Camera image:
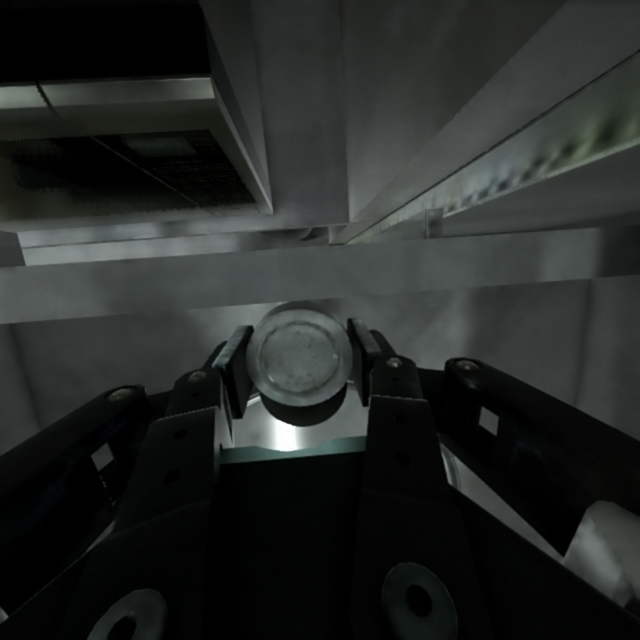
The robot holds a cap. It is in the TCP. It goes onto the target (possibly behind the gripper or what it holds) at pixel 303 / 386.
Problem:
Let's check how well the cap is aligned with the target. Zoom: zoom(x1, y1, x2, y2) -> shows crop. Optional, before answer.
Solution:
zoom(110, 160, 450, 500)
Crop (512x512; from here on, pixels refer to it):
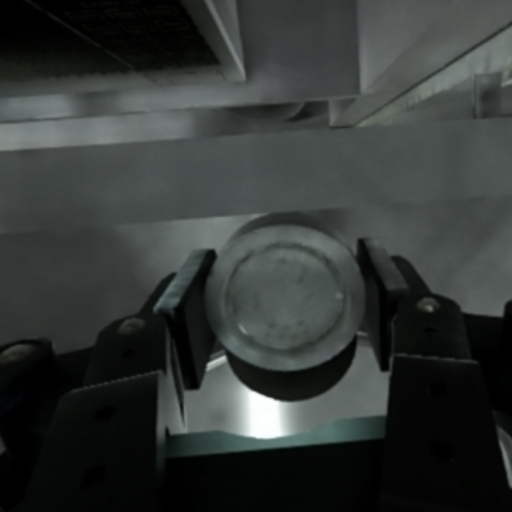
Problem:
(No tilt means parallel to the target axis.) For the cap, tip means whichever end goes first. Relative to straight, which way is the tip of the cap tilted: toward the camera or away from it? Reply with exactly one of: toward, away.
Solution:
toward
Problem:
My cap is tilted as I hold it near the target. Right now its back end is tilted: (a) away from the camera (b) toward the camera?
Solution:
a
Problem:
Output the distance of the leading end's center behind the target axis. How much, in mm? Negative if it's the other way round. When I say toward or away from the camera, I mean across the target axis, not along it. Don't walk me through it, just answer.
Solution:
-20.4
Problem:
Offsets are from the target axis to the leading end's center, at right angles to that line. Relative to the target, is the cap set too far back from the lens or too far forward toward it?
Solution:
Too far forward toward the lens, 20.4 mm.
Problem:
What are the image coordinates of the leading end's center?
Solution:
(287, 281)
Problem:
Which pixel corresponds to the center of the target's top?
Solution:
(291, 341)
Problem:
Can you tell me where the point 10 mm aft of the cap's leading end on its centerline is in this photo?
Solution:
(286, 297)
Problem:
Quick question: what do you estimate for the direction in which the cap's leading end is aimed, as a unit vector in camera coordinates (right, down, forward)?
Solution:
[-0.05, -0.32, 0.95]
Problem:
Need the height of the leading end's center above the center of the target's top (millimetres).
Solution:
5.3 mm
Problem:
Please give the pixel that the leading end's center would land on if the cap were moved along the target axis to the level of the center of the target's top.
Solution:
(287, 276)
